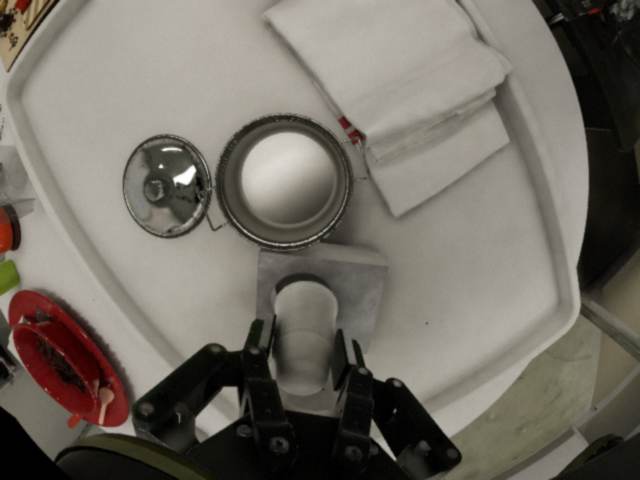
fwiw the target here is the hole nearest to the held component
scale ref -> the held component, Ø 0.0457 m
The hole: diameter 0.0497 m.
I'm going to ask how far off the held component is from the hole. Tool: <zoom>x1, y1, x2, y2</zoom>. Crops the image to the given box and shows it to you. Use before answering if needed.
<zoom>180, 210, 400, 430</zoom>
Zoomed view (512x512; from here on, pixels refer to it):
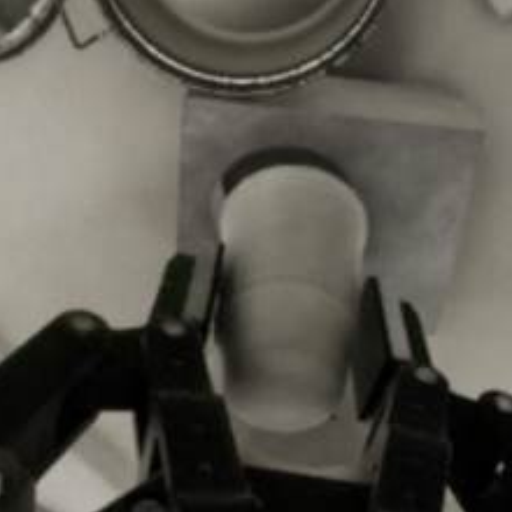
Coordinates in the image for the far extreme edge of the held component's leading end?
(289, 282)
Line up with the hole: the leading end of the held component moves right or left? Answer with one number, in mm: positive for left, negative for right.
3.1
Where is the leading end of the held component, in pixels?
(293, 226)
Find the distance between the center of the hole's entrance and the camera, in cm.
23.2 cm
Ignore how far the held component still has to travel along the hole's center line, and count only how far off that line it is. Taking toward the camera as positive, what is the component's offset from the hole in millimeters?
4.6 mm
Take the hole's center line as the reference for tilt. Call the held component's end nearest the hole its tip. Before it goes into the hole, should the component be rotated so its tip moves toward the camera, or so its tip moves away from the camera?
It should be rotated so its tip moves away from the camera.
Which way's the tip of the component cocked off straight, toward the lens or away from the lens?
Toward
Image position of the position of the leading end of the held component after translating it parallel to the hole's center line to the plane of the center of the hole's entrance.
(294, 202)
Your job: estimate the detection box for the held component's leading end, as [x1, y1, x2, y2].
[220, 164, 367, 282]
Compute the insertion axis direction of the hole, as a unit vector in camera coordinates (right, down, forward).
[-0.01, -0.30, 0.95]
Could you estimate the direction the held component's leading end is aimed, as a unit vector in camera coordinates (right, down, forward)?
[-0.01, -0.38, 0.92]
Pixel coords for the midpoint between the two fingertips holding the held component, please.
(289, 286)
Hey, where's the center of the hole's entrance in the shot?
(284, 213)
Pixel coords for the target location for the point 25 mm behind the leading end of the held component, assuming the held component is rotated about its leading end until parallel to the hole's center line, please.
(291, 271)
